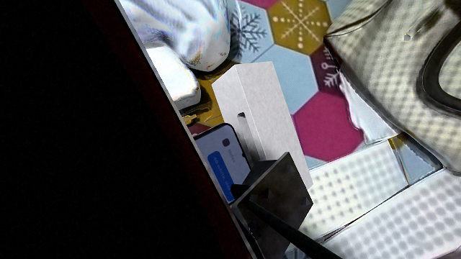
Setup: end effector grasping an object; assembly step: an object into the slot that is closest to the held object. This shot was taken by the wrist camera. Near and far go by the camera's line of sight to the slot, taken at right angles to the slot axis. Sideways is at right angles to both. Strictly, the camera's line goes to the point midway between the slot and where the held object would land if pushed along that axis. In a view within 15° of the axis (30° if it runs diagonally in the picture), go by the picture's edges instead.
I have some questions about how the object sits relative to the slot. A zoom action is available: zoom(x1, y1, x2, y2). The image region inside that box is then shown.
zoom(170, 90, 310, 230)
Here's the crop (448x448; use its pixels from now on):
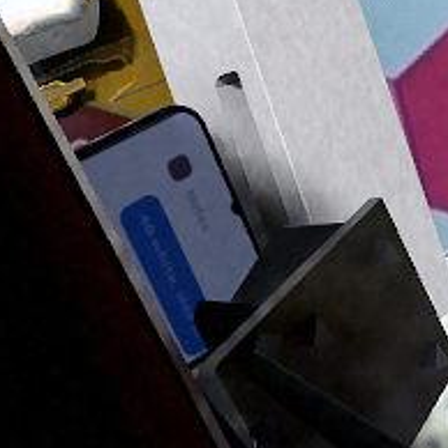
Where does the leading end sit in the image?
[237, 202]
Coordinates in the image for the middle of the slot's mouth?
[265, 193]
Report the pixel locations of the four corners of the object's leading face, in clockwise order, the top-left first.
[191, 108], [202, 108], [282, 294], [268, 286]
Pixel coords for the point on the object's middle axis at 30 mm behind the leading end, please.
[150, 253]
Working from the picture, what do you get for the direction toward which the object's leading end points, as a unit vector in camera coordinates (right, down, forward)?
[0.84, -0.43, 0.34]
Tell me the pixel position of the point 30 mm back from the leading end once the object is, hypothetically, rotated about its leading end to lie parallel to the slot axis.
[155, 244]
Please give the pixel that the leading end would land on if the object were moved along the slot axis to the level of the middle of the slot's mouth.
[252, 195]
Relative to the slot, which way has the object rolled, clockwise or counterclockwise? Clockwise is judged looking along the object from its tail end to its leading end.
Clockwise
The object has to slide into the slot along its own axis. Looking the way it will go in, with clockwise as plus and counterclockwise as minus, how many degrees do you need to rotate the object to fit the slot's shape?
-6°
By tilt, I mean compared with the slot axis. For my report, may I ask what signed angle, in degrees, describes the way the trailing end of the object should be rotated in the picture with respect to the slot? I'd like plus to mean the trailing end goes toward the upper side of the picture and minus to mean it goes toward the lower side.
+3°
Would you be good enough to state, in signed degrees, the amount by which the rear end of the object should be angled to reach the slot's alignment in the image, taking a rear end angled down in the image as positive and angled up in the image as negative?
-3°
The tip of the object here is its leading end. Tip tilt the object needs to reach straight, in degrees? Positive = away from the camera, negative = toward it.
+15°
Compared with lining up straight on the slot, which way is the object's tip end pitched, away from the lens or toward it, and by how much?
Toward the lens, 15°
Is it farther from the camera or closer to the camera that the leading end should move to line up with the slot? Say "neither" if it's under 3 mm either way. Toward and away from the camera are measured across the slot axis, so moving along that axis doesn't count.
Closer
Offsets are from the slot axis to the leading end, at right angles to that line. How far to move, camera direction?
6 mm toward the camera.
